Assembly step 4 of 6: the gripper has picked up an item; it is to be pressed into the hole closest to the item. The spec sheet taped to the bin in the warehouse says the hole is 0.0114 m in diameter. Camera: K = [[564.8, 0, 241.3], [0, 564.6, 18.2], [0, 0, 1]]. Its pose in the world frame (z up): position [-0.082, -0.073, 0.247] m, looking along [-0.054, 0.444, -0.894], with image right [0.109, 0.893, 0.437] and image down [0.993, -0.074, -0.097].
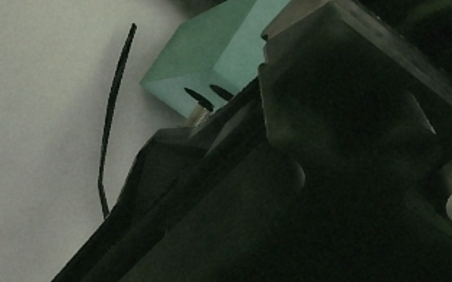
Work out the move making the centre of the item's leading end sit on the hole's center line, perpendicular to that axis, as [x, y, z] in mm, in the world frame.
[2.5, 2.8, 1.0]
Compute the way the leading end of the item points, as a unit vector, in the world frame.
[-0.77, 0.60, 0.21]
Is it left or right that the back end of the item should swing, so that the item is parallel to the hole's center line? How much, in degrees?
right, 0.6 degrees
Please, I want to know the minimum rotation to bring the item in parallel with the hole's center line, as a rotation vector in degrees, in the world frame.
[-8, -9, -4]
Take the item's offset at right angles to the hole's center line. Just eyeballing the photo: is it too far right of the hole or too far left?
It's too far left.
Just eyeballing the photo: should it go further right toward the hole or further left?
It should go further right.
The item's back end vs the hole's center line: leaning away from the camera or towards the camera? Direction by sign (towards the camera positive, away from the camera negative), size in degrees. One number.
-12.9
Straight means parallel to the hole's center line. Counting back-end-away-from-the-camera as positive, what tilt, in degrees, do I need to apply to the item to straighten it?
-12.9 degrees
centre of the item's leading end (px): (206, 104)
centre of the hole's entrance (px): (226, 96)
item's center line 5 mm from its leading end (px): (197, 118)
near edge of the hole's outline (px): (229, 92)
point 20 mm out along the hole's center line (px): (192, 151)
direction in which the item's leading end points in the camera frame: [0.55, -0.83, 0.12]
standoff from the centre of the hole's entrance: 0.58 cm
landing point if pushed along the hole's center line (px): (216, 89)
